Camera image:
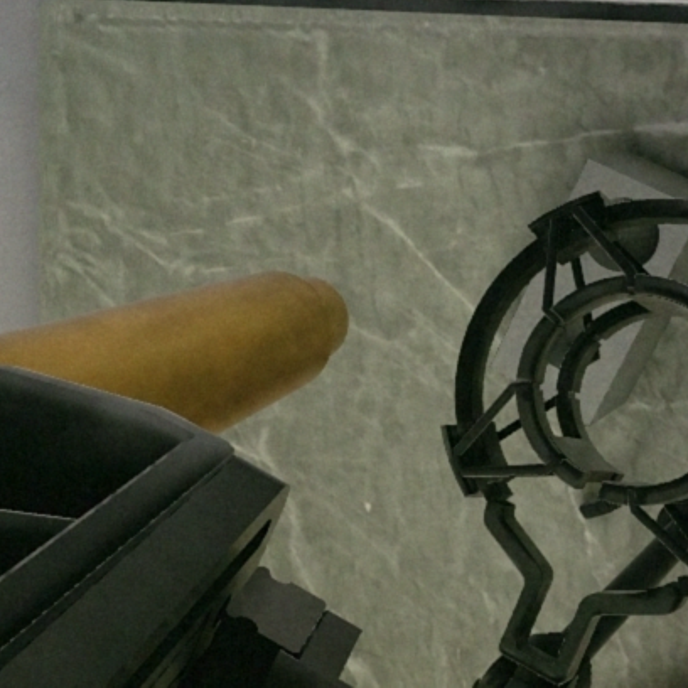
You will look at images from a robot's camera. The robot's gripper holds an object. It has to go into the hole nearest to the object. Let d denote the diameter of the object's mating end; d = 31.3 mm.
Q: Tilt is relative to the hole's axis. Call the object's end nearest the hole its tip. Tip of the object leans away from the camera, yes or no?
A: Yes
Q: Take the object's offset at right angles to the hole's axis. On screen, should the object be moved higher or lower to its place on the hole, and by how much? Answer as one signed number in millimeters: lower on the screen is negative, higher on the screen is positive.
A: -5 mm
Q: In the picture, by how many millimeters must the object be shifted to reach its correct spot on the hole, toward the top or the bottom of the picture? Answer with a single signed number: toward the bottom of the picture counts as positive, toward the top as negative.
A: +5 mm
